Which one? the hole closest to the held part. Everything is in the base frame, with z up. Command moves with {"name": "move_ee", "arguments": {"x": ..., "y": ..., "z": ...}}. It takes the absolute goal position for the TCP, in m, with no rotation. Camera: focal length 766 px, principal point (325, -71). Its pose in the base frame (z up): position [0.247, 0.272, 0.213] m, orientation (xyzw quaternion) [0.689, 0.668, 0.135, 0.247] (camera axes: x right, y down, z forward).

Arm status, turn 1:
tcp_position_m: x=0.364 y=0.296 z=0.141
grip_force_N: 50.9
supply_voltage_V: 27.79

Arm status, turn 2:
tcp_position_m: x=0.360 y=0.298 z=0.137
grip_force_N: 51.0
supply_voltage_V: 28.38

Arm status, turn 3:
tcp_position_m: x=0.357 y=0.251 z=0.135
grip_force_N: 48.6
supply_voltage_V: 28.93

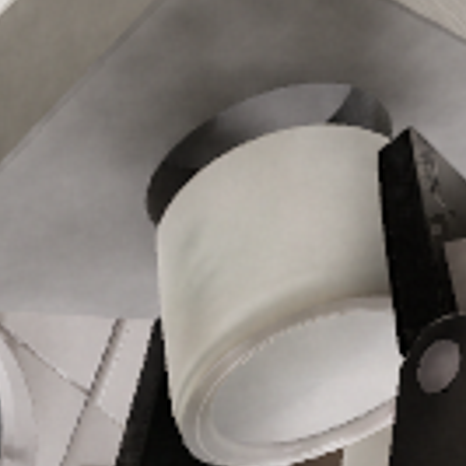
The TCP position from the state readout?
x=0.357 y=0.251 z=0.135

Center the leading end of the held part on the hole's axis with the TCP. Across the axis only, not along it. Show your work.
Now at x=0.357 y=0.251 z=0.135
Move by x=0.002 y=0.000 z=0.000
x: 0.357 + 0.002 = 0.359
y: 0.251 + 0.000 = 0.251
z: 0.135 + 0.000 = 0.135
Answer: {"name": "move_ee", "arguments": {"x": 0.359, "y": 0.251, "z": 0.135}}

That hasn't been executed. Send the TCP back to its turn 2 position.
{"name": "move_ee", "arguments": {"x": 0.360, "y": 0.298, "z": 0.137}}

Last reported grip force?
48.6 N

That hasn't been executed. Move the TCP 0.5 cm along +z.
{"name": "move_ee", "arguments": {"x": 0.357, "y": 0.251, "z": 0.140}}
